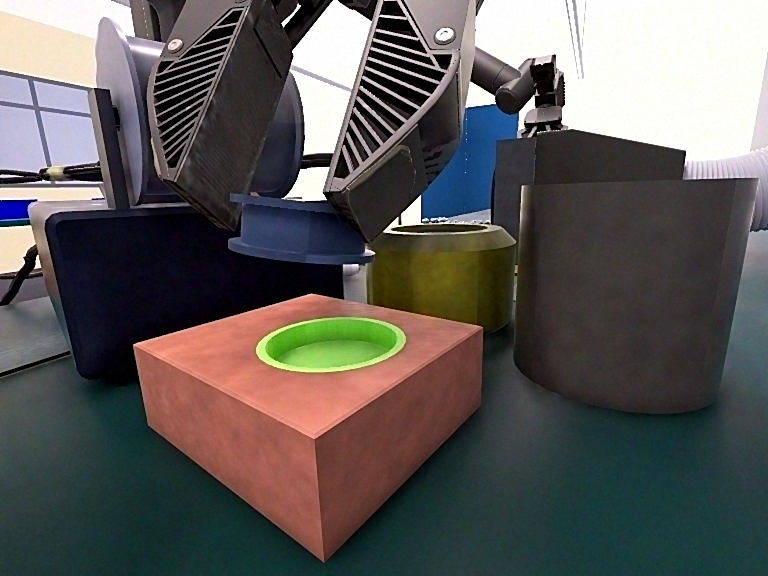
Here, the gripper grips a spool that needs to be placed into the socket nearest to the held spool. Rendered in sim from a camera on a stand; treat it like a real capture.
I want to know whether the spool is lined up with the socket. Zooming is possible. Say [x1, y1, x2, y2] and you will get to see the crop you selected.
[200, 140, 510, 450]
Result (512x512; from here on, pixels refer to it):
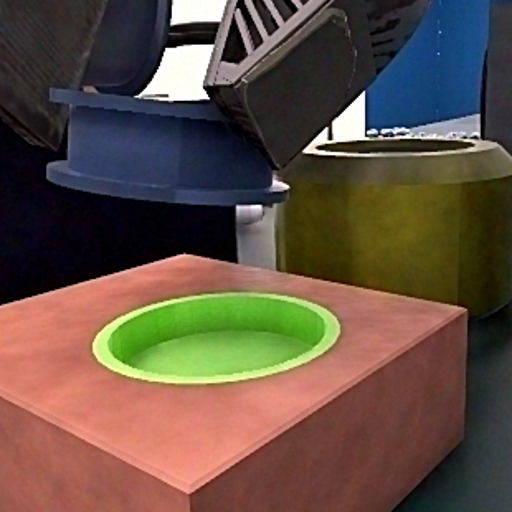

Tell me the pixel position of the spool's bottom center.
(172, 185)

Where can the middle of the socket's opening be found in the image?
(219, 329)

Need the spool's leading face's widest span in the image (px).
241 px

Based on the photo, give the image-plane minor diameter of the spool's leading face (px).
29 px

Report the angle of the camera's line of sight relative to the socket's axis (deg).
69°

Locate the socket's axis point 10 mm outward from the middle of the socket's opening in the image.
(216, 282)

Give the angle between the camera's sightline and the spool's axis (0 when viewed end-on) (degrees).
83°

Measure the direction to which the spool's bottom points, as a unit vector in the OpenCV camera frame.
[-0.11, 0.98, 0.19]

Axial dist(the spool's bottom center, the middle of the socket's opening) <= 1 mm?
no

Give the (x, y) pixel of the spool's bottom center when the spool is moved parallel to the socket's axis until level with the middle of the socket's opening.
(184, 352)

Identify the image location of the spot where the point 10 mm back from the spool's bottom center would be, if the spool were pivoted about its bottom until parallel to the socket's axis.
(167, 127)

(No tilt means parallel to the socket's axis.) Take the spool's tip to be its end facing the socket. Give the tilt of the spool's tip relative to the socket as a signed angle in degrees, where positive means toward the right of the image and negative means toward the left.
-8°

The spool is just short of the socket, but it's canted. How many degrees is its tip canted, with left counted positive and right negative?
+8°

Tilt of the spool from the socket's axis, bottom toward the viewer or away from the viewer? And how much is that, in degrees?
toward, 1°

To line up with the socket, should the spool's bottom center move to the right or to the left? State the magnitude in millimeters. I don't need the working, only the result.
right, 6.8 mm

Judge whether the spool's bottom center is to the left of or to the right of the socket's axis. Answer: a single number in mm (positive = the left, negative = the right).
6.8

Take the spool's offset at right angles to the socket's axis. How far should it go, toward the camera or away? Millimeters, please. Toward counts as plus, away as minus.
-10.3 mm
